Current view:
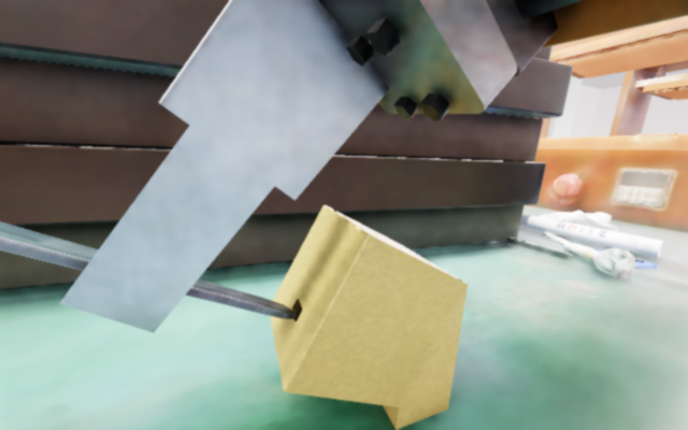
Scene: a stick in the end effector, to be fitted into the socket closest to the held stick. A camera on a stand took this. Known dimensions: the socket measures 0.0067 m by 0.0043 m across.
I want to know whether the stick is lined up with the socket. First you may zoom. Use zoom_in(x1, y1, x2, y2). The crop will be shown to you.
zoom_in(190, 250, 330, 390)
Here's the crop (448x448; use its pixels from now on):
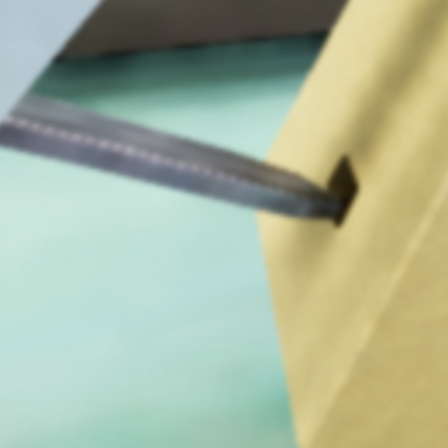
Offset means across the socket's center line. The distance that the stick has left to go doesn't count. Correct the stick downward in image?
No
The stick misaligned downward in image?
Yes
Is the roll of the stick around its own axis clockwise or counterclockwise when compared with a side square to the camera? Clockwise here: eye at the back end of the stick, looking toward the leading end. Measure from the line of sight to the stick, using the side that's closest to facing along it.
clockwise
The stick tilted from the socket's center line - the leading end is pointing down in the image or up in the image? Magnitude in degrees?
1 degree up
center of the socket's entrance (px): (341, 190)
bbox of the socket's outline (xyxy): [323, 150, 360, 233]
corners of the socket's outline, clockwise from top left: (344, 150), (360, 190), (337, 233), (323, 189)
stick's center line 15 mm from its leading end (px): (173, 164)
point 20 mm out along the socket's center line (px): (120, 125)
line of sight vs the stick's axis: 66 degrees
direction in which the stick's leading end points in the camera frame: [0.80, 0.41, 0.43]
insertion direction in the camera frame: [0.80, 0.42, 0.43]
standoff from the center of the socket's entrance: 0.0 mm
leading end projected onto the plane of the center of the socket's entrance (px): (337, 208)
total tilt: 1 degree
